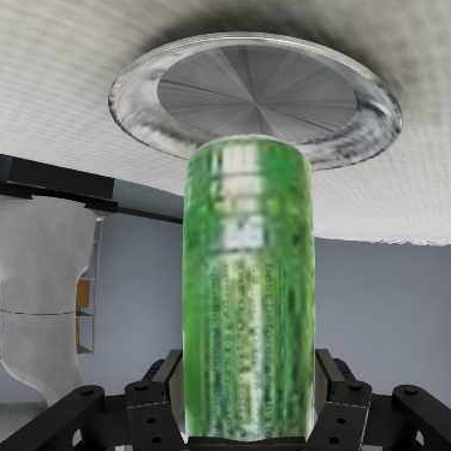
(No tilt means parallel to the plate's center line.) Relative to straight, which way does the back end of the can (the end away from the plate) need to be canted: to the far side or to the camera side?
Far side

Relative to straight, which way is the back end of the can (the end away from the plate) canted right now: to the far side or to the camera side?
Camera side

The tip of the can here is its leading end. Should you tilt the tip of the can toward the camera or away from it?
toward

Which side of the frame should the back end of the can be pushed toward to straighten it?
Left

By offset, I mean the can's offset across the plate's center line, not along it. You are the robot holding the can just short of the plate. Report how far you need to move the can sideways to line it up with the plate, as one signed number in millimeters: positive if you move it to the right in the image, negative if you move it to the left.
+1 mm

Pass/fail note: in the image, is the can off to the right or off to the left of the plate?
Off to the left
